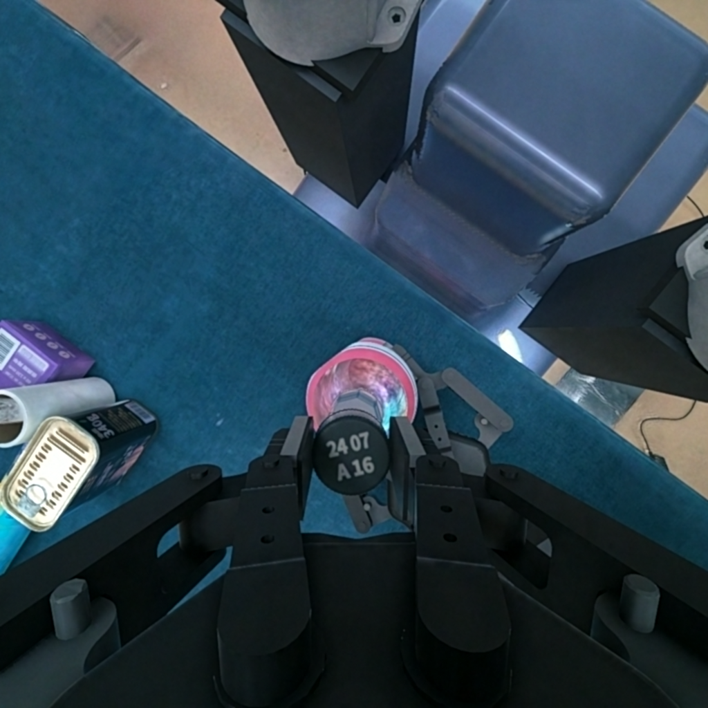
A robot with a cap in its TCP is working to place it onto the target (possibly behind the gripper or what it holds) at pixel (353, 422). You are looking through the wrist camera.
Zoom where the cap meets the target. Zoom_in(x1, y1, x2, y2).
zoom_in(290, 370, 430, 510)
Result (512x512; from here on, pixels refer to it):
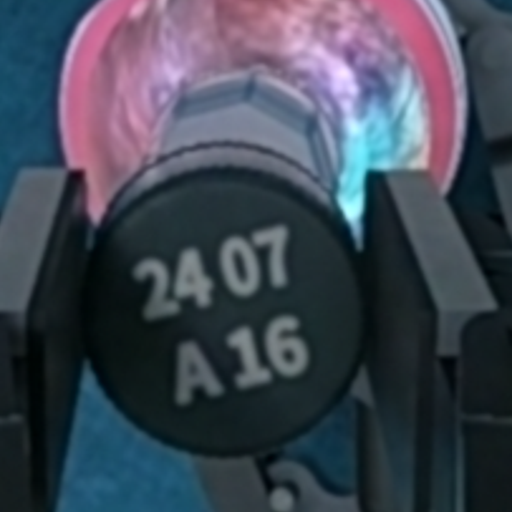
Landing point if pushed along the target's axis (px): x=233, y=236
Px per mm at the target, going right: 8.0
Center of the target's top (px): x=234, y=193

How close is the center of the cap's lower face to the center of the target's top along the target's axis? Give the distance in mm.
Hard to tell from nearly end-on: roughly 8 to 27 mm. A look from the side would help.

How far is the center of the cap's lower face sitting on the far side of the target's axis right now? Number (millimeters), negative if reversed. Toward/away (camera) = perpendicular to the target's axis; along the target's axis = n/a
5.3

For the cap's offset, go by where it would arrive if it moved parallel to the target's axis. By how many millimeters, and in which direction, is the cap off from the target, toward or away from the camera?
5.3 mm away from the camera

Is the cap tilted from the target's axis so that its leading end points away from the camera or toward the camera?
Away

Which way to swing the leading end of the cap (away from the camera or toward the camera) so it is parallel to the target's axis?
Toward

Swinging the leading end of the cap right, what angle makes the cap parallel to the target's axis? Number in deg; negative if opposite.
4
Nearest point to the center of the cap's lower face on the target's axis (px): x=223, y=226
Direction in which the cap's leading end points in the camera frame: [-0.02, 0.01, 1.00]
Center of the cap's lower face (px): x=223, y=274
